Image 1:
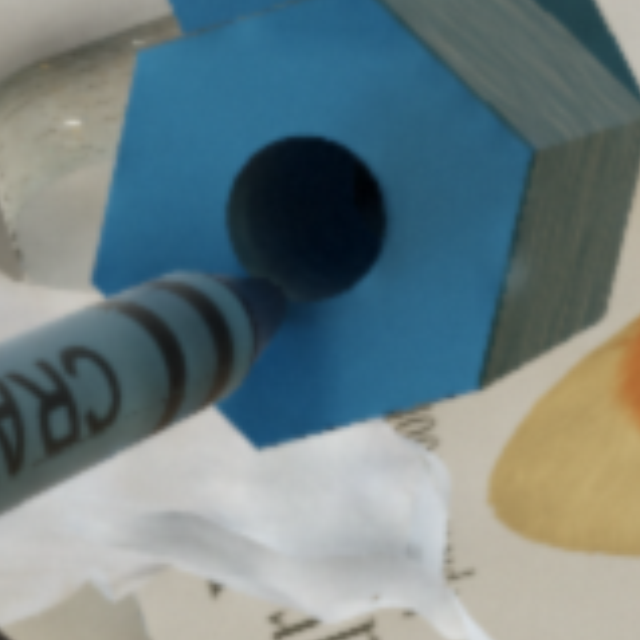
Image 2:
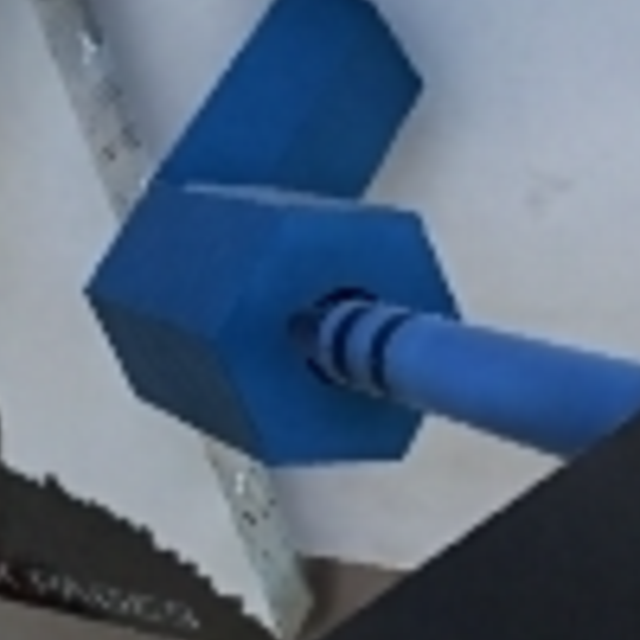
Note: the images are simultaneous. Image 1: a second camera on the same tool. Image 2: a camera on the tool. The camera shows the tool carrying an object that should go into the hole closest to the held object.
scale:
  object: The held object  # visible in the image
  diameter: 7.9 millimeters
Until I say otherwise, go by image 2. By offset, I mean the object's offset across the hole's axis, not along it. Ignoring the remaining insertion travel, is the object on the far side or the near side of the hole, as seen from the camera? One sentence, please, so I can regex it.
It is on the near side.
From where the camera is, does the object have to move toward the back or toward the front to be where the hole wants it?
back
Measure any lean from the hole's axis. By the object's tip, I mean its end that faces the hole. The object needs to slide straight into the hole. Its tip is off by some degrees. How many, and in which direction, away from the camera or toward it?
3 degrees, away from the camera.
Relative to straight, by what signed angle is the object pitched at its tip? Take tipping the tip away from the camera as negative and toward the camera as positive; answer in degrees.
-3°
